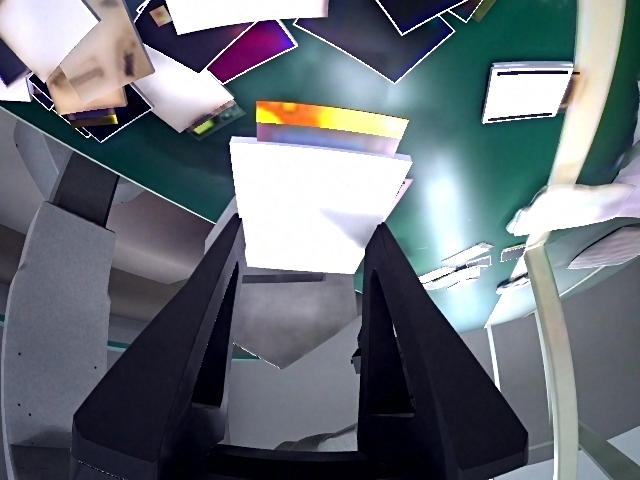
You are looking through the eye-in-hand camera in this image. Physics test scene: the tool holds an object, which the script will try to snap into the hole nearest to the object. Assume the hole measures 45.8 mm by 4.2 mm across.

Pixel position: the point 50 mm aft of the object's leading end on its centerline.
(318, 184)

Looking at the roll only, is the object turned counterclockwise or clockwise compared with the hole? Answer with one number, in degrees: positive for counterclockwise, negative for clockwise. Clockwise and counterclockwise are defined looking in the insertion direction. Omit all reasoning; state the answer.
-6

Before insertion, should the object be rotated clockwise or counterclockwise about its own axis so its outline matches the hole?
Counterclockwise

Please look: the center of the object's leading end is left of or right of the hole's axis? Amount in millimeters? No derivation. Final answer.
Right, 9.5 mm

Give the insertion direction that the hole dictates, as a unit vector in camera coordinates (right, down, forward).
[-0.14, 0.42, 0.90]

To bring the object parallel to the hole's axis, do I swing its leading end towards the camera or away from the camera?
Away

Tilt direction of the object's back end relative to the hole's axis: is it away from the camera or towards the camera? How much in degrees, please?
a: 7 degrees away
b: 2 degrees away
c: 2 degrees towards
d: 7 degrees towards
a

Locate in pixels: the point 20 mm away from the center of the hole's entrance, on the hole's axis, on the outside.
(278, 264)

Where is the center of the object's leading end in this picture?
(301, 268)

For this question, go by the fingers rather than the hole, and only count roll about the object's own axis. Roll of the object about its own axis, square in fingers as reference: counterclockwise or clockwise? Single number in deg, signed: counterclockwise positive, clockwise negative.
1

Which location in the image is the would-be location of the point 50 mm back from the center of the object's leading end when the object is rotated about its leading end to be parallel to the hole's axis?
(316, 202)

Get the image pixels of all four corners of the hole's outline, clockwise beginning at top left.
(230, 275), (325, 273), (326, 281), (230, 283)

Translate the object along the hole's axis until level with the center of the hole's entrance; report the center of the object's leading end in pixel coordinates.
(298, 282)

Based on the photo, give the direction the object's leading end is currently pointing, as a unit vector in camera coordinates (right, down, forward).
[-0.14, 0.52, 0.84]

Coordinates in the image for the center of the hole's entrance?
(278, 278)

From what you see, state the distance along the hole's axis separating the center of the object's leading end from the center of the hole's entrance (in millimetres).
20.5 mm

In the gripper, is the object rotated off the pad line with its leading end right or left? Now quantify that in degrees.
0 degrees
